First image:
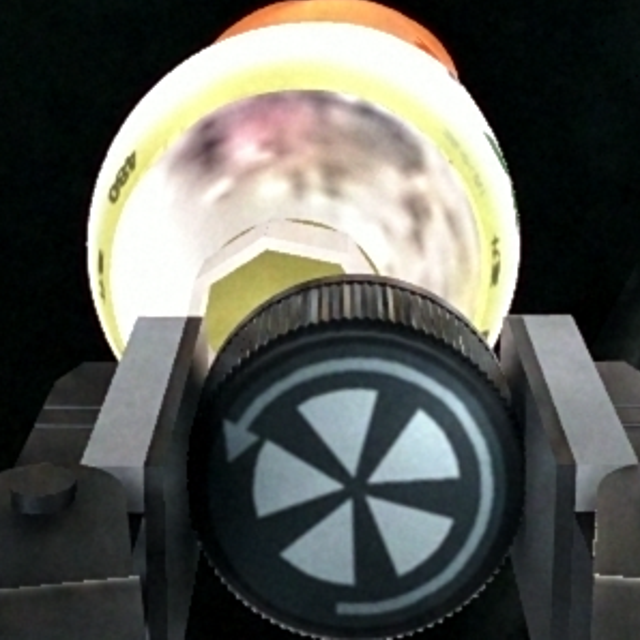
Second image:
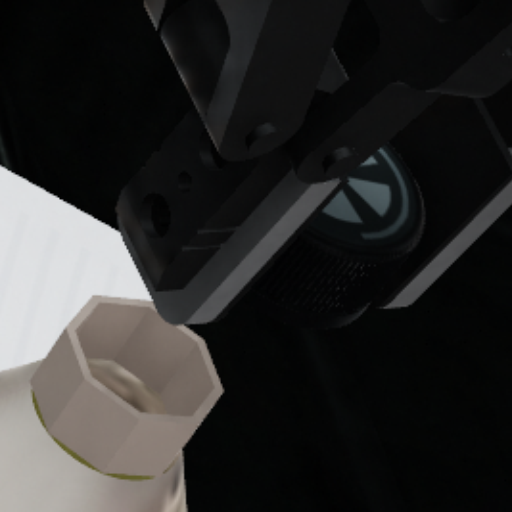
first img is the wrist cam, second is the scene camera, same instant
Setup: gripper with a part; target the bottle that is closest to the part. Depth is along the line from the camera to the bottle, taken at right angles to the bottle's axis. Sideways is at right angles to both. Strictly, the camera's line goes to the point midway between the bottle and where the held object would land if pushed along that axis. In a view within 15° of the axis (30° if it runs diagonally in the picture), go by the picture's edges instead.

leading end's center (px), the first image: [355, 424]
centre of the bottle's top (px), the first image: [285, 342]
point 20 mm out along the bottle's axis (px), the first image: [275, 392]
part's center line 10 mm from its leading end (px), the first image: [355, 461]
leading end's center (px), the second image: [276, 243]
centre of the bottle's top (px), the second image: [145, 358]
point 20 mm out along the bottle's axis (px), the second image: [207, 269]
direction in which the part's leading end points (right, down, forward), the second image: [-0.43, 0.61, 0.67]
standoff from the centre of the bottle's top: 26 mm
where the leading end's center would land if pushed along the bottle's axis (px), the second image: [193, 361]
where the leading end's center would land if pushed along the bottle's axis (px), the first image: [356, 354]
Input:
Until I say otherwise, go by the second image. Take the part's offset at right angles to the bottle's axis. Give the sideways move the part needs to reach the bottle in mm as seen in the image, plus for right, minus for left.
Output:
-6 mm
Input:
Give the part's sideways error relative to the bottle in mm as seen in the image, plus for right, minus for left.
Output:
+6 mm
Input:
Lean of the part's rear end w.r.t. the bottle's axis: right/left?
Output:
right
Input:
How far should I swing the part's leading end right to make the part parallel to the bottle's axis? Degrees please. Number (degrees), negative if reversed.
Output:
2
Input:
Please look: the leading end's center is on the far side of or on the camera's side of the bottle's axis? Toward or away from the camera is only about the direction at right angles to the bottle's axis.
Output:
far side
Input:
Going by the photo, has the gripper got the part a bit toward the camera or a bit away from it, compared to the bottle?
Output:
A bit away from the camera, 6 mm.
